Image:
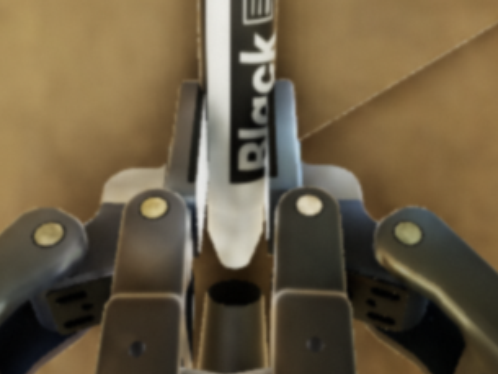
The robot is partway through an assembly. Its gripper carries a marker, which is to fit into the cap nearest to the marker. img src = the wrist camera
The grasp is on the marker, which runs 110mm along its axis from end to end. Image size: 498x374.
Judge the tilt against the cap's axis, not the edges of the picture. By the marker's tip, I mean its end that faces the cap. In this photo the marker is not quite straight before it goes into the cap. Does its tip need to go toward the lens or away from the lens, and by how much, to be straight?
Toward the lens, 14°
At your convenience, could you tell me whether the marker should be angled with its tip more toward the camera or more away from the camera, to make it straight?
Toward
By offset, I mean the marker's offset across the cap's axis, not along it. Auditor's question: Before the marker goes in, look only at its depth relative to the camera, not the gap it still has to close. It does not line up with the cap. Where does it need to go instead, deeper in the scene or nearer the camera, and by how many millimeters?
Nearer the camera, 2.1 mm
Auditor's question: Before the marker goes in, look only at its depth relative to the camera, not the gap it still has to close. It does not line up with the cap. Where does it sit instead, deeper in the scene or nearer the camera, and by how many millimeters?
Deeper in the scene, 2.1 mm
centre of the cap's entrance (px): [234, 293]
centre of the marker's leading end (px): [235, 258]
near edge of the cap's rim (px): [234, 307]
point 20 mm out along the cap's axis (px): [236, 222]
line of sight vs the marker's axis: 52°
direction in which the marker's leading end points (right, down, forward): [-0.02, 0.92, 0.40]
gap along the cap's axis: 8.9 mm
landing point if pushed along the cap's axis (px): [234, 289]
